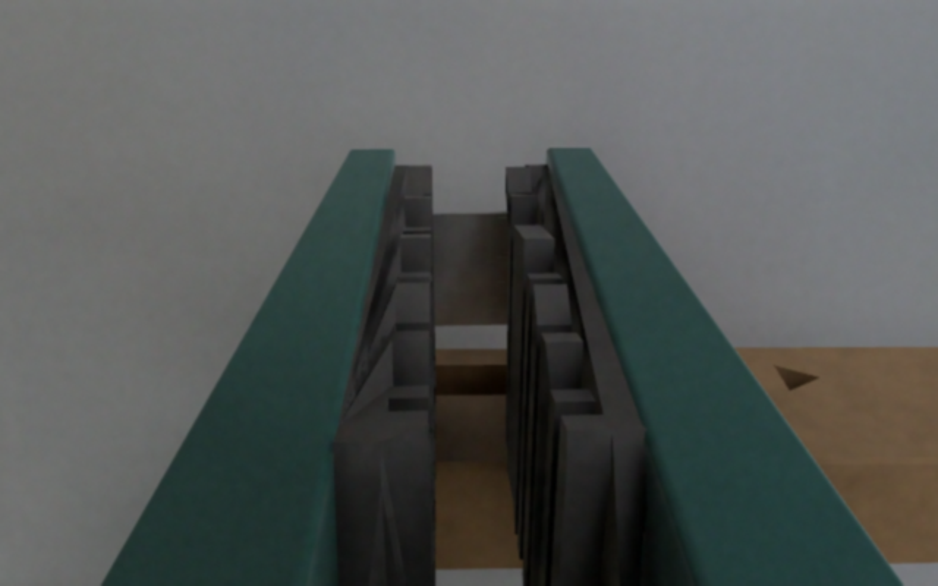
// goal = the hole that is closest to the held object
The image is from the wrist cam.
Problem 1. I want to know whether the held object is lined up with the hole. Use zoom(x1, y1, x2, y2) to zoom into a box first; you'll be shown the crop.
zoom(310, 140, 630, 460)
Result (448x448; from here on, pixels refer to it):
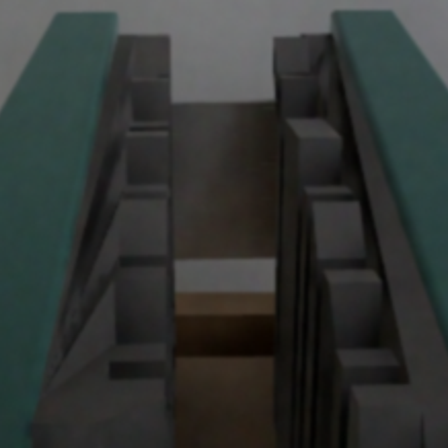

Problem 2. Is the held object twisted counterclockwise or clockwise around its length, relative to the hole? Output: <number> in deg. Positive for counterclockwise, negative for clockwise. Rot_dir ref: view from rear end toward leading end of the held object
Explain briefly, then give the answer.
Across its leading end, its midline runs from [158, 240] to [277, 238]
Matched to the hole, that would run from [158, 240] to [277, 238]
So it's rolled about 0°
Answer: 0

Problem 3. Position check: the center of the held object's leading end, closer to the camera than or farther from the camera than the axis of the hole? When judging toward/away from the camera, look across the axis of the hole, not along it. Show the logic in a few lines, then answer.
Leading end at [217, 239], hole at [218, 335]
Gap along the axis ≈ 7.1 mm
Pushed straight in, it lands at [216, 318]
Its miss has a component of 16.8 px farther from the camera
Scale that way ≈ 7.34 px/mm
Offset = 16.8 / 7.34 = 2.3 mm
Answer: farther

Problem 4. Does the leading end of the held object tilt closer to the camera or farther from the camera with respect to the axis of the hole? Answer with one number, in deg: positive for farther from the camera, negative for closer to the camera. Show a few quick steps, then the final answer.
If it were straight, the held object would be seen about 60° from end-on
It's seen about 51° from end-on
Its rear end leans 60 - 51 = 9° closer to the camera, so its leading end points farther from the camera
Answer: 9

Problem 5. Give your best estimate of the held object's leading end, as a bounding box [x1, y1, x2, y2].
[157, 218, 279, 260]

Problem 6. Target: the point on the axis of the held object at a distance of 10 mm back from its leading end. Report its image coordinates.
[218, 126]

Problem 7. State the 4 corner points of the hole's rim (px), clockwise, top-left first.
[153, 315], [280, 314], [285, 356], [152, 357]

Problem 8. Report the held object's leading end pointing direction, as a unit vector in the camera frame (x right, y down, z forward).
[0.00, 0.79, 0.61]

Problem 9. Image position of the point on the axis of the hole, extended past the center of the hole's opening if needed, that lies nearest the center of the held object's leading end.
[219, 254]
